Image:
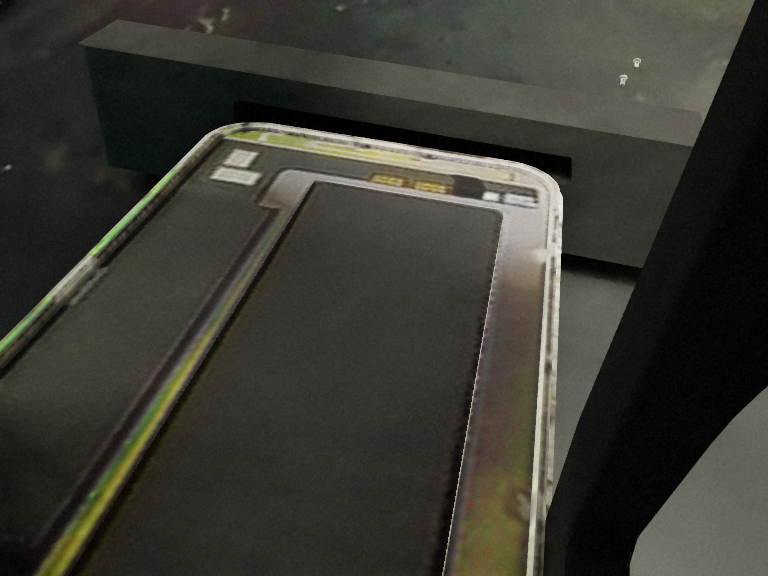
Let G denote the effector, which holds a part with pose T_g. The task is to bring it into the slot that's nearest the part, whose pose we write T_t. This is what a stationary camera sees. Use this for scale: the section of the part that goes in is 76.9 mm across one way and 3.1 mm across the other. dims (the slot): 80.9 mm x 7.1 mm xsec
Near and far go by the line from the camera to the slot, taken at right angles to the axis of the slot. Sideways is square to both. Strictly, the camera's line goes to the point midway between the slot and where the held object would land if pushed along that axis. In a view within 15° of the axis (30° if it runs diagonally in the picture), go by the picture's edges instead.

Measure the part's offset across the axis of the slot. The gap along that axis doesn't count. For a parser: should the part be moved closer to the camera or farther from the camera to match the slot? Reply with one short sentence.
It should be moved farther from the camera.
